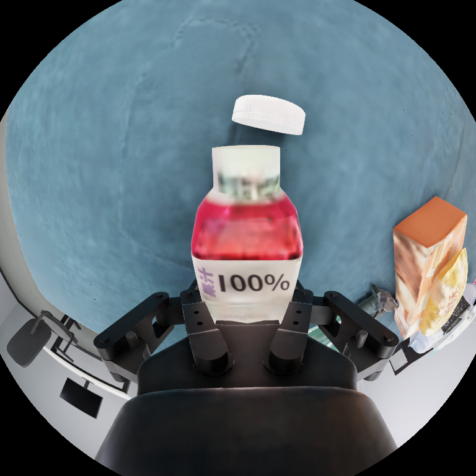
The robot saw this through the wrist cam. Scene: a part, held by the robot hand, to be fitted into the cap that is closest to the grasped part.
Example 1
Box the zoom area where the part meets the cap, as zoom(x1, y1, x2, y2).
zoom(110, 40, 380, 310)
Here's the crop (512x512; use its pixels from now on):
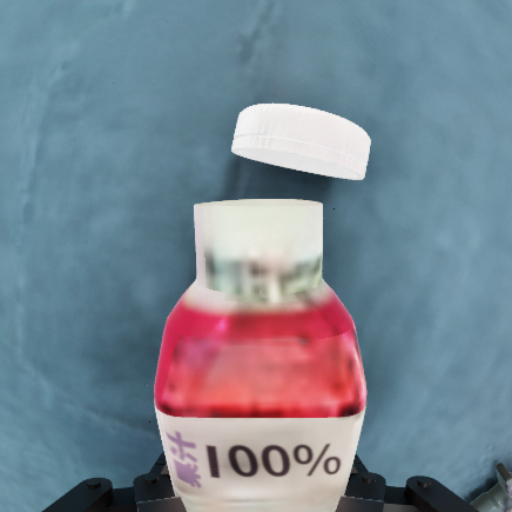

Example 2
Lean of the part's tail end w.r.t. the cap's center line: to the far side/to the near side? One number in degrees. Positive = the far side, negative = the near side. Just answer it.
4

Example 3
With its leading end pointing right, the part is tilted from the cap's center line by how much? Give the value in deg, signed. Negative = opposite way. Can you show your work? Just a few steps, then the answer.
Leading end at [258, 200]
50 mm back along its center line: [259, 365]
If it were straight, that would be at [226, 367]
The difference has a component of 31.6 px right
At about 3.22 px/mm, that's 31.6 / 3.22 = 9.8 mm
Its tail end leans asin(9.8 / 50) = 11° that way, so its leading end points left
Final answer: -11

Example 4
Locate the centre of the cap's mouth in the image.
[298, 162]

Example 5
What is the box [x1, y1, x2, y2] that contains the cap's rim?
[239, 148, 356, 177]

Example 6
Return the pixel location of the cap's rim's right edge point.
[355, 177]

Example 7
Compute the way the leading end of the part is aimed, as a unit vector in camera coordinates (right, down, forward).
[-0.02, -0.84, -0.54]

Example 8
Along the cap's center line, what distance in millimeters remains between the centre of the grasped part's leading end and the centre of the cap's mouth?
13.9 mm

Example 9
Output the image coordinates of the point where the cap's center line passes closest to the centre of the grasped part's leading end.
[288, 206]

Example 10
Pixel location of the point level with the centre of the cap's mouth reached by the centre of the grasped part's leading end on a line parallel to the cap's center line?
[268, 150]
